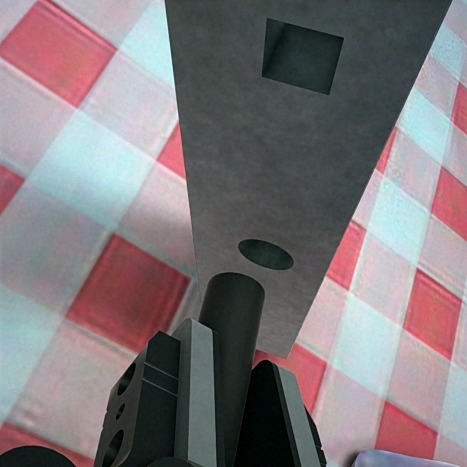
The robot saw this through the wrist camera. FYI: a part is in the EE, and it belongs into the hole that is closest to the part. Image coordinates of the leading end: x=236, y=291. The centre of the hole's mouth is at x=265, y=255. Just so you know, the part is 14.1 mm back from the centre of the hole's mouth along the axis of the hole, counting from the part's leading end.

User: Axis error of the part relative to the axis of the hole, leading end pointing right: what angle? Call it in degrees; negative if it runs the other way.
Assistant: -7

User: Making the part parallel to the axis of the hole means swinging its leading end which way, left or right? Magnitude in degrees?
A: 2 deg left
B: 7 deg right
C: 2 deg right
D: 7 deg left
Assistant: B

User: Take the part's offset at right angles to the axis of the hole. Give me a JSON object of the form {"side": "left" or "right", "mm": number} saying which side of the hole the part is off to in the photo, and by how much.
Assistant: {"side": "left", "mm": 4.0}

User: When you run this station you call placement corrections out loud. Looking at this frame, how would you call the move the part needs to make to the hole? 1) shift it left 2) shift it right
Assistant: 2

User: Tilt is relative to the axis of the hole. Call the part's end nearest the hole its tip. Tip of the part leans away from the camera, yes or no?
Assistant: Yes

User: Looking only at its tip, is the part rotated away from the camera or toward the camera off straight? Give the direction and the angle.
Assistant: Away from the camera, 16°

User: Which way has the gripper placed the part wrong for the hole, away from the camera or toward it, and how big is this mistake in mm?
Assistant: Toward the camera, 3.9 mm.
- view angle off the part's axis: 54 deg
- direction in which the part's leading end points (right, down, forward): [0.18, -0.72, 0.67]
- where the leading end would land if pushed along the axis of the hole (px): x=254, y=244
